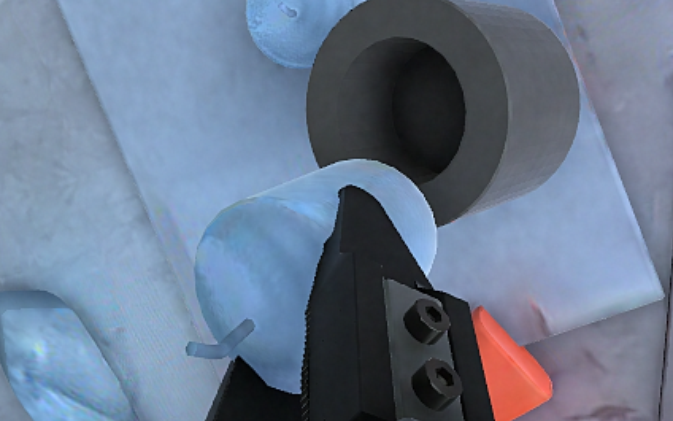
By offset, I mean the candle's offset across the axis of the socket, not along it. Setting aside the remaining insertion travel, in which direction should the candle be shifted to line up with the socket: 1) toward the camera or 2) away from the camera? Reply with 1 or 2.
2
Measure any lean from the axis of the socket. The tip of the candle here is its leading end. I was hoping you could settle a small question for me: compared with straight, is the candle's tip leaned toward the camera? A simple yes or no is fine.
No
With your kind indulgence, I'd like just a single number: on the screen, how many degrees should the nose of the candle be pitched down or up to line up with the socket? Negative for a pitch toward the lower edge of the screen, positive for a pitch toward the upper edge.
-9°
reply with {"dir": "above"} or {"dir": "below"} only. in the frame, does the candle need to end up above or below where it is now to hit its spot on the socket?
{"dir": "above"}
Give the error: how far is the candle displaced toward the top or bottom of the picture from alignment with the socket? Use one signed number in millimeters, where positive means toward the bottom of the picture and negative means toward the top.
+25.7 mm
